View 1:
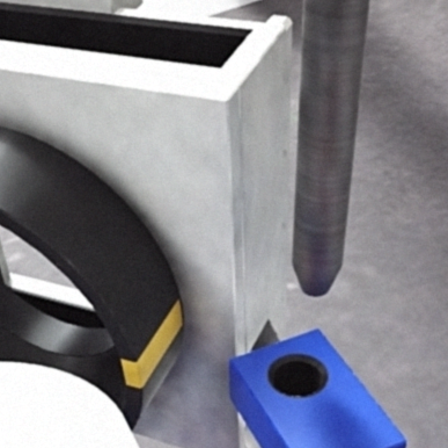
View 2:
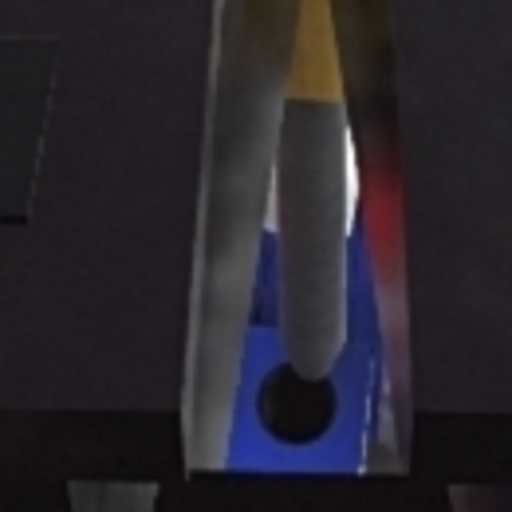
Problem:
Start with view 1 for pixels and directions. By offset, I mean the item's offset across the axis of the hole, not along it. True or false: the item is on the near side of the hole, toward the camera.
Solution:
False
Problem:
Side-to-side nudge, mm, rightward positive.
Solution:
-1.6 mm
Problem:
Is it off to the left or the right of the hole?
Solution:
right
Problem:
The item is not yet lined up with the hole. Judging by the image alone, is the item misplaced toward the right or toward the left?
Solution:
Toward the right
